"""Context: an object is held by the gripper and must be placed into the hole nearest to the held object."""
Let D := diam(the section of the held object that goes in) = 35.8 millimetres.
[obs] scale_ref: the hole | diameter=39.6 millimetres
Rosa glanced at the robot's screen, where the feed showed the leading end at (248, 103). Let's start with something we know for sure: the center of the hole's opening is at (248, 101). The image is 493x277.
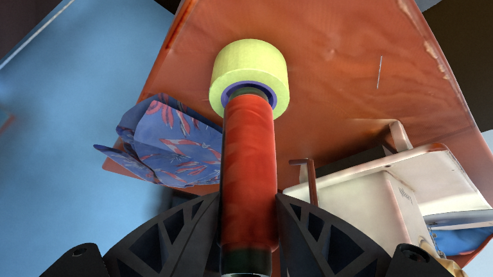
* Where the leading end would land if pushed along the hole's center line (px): (248, 99)
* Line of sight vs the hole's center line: 47°
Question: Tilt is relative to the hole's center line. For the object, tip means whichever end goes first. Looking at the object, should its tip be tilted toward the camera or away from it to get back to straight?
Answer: toward
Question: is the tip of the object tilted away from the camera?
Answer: yes
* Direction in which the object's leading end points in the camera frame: [0.02, -0.76, 0.65]
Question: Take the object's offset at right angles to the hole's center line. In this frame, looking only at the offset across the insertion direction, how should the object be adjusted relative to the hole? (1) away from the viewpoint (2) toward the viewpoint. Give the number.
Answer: 1
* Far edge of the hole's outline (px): (248, 117)
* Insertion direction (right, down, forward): [0.04, -0.84, 0.55]
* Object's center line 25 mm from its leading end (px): (247, 126)
